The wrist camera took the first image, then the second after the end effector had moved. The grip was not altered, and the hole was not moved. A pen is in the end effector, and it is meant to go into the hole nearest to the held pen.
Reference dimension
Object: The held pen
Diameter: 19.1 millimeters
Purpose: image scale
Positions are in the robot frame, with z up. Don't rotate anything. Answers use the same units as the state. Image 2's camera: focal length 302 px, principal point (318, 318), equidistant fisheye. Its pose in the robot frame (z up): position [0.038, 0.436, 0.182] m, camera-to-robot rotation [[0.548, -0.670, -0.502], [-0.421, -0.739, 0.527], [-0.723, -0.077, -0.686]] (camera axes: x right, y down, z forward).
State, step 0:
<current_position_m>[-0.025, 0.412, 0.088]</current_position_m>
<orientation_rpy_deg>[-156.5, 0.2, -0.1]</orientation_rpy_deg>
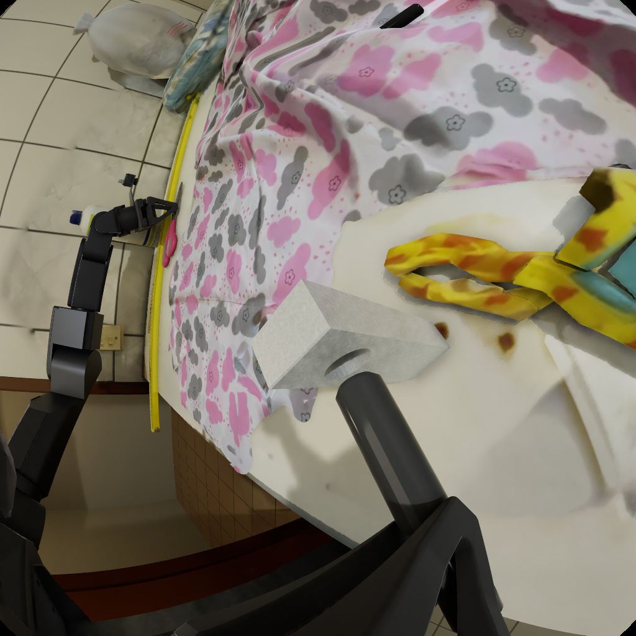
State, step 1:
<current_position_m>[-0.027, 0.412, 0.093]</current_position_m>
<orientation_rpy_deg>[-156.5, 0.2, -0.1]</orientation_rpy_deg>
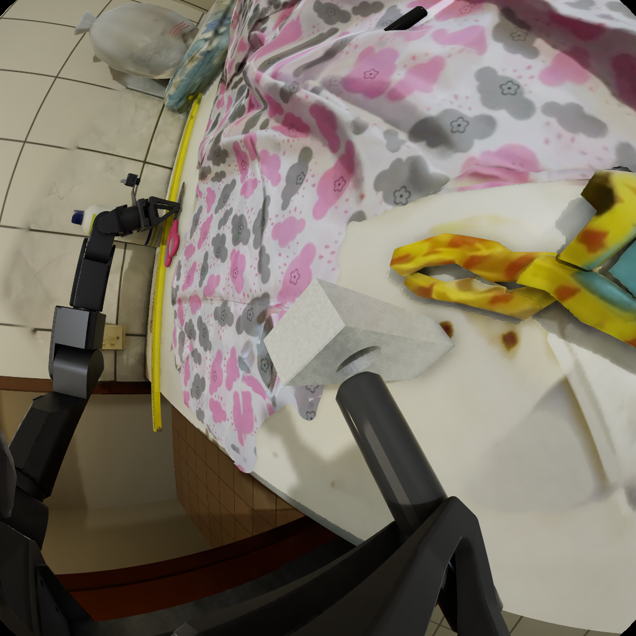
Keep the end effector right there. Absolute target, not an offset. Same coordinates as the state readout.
[-0.027, 0.412, 0.093]

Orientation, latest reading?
[-156.5, 0.2, -0.1]

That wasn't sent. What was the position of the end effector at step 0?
[-0.025, 0.412, 0.088]
